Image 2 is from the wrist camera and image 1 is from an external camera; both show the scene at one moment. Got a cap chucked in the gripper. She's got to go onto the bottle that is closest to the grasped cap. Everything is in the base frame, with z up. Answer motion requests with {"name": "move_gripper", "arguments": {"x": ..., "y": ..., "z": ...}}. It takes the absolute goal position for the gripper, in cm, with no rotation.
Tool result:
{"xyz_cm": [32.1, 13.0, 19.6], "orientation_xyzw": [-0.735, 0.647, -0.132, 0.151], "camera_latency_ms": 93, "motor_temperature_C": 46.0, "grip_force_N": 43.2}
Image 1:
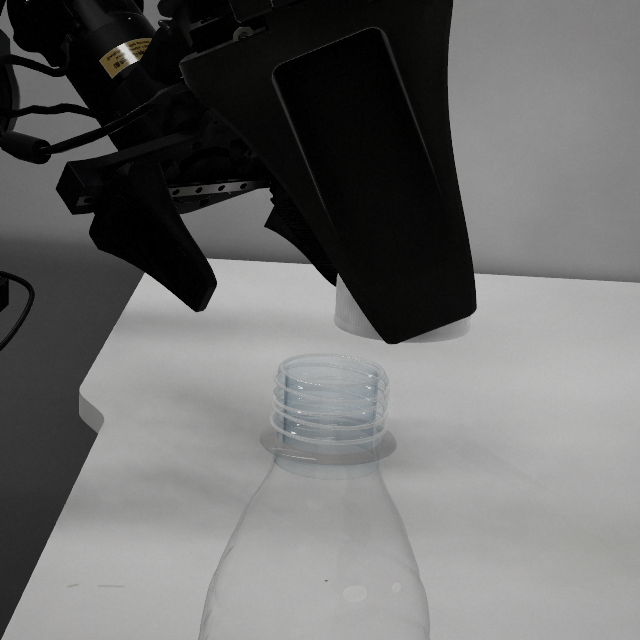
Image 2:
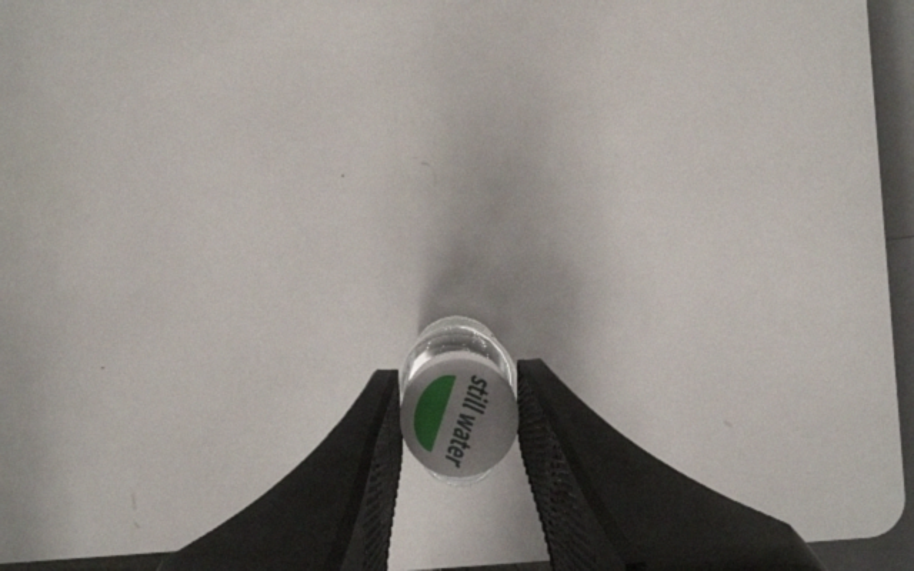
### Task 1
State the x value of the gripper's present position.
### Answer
32.1 cm
